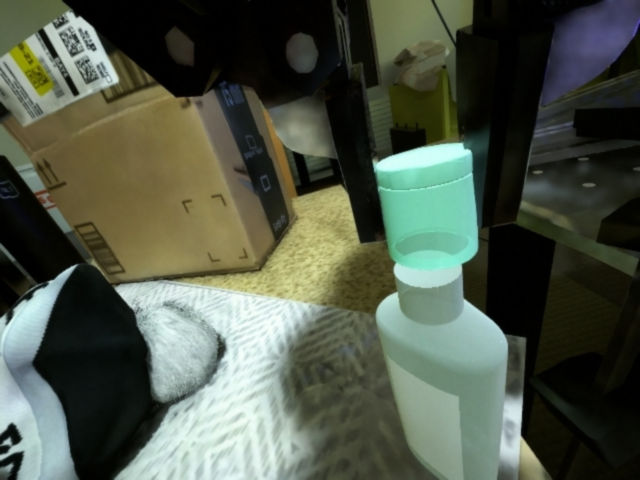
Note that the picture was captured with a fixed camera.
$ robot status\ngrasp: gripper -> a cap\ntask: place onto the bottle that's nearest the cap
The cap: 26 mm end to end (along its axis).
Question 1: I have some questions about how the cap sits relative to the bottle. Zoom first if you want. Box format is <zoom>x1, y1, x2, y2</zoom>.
<zoom>300, 110, 500, 310</zoom>
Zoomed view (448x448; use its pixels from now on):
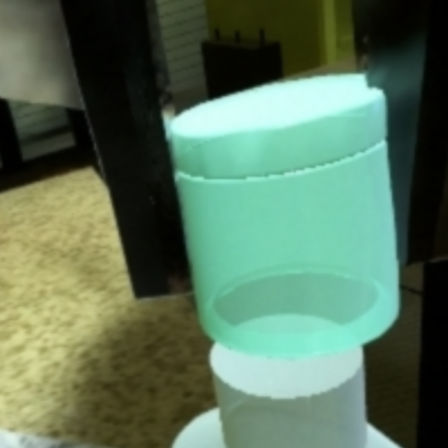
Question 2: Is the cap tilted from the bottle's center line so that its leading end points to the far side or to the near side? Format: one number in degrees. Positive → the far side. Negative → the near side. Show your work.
If it were straight, the cap would be seen about 58° from end-on
It's seen about 61° from end-on
Its rear end leans 61 - 58 = 3° to the far side, so its leading end points to the near side
=> -3
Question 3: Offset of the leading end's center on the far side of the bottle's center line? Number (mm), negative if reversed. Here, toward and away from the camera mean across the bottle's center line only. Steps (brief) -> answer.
Leading end at (293, 310), bottle at (282, 352)
Gap along the axis ≈ 4.2 mm
Pushed straight on, it lands at (295, 338)
Its miss has a component of 13.2 px to the far side
Scale that way ≈ 4.61 px/mm
Offset = 13.2 / 4.61 = 2.9 mm
=> 2.9
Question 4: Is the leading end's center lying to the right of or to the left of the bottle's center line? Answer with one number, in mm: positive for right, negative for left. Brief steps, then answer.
Leading end at (293, 310), bottle at (282, 352)
Gap along the axis ≈ 4.2 mm
Pushed straight on, it lands at (295, 338)
Its miss has a component of 14.2 px right
Scale that way ≈ 8.62 px/mm
Offset = 14.2 / 8.62 = 1.6 mm
=> 1.6
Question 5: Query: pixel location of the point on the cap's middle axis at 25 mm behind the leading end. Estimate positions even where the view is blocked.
(272, 106)
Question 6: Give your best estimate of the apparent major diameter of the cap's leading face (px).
199 px
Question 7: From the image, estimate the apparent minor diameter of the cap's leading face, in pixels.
89 px
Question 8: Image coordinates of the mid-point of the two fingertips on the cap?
(281, 227)
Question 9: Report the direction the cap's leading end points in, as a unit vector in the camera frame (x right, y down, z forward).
[0.25, 0.89, 0.39]
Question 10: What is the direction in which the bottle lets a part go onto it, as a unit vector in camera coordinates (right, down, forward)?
[0.26, 0.86, 0.43]
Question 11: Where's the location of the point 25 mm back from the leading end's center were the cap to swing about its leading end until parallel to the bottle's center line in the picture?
(273, 108)
